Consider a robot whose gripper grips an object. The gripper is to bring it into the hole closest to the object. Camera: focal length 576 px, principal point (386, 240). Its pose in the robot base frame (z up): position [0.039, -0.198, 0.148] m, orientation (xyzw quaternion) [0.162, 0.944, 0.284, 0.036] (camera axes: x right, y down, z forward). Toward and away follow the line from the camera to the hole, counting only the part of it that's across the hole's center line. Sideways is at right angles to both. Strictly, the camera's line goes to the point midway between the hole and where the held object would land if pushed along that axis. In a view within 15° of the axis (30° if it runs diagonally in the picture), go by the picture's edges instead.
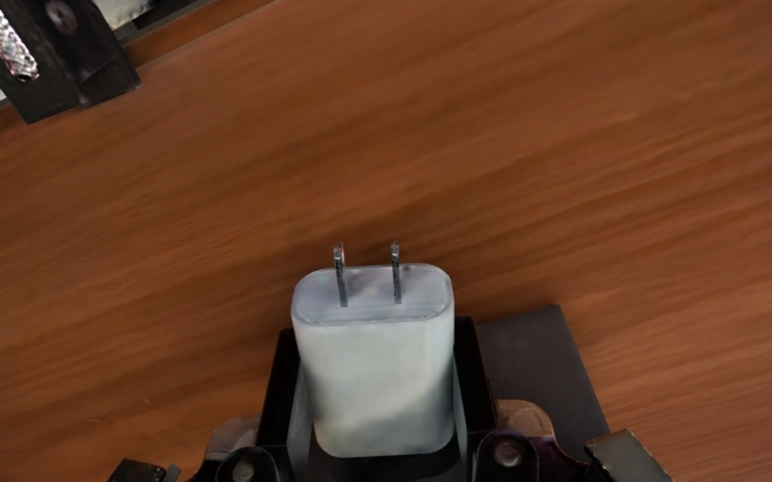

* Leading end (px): (385, 422)
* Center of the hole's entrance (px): (394, 446)
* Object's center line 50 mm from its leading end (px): (370, 283)
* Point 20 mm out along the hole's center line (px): (371, 402)
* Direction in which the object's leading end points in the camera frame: [0.07, 0.83, 0.55]
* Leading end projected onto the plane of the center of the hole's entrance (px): (393, 438)
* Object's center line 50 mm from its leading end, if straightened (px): (317, 293)
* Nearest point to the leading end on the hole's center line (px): (386, 430)
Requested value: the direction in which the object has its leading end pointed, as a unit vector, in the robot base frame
[0.26, 0.97, 0.00]
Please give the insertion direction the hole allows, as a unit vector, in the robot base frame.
[0.00, 1.00, 0.00]
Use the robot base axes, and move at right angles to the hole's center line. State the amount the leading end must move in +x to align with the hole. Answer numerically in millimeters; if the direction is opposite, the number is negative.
0
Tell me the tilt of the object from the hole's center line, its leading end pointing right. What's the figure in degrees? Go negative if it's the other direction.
-14
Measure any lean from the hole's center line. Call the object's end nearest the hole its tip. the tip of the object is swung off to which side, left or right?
left
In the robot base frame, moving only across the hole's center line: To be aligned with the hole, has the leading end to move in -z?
No
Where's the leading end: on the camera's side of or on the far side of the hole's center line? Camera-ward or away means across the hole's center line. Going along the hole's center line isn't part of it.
Far side
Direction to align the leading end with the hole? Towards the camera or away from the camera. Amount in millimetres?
Towards, 3 mm
